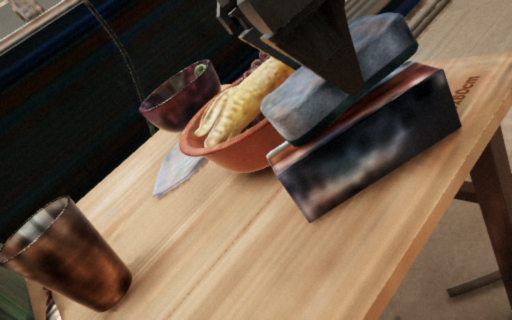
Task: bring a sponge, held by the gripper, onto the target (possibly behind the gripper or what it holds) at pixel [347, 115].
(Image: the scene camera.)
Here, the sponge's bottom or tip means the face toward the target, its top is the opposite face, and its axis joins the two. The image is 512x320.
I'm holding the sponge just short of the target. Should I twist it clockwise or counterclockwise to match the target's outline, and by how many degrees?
Clockwise, 2 degrees.

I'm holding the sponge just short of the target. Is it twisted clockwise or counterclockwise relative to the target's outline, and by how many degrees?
Counterclockwise, 2 degrees.

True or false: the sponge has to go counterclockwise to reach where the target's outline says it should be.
False.

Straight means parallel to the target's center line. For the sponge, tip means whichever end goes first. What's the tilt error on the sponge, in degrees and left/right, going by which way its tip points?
8° right

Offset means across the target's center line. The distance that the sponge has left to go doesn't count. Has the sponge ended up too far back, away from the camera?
Yes

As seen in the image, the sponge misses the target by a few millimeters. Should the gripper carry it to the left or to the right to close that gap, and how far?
To the left, 3 mm

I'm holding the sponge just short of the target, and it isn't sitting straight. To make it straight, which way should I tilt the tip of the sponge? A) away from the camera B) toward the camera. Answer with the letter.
A
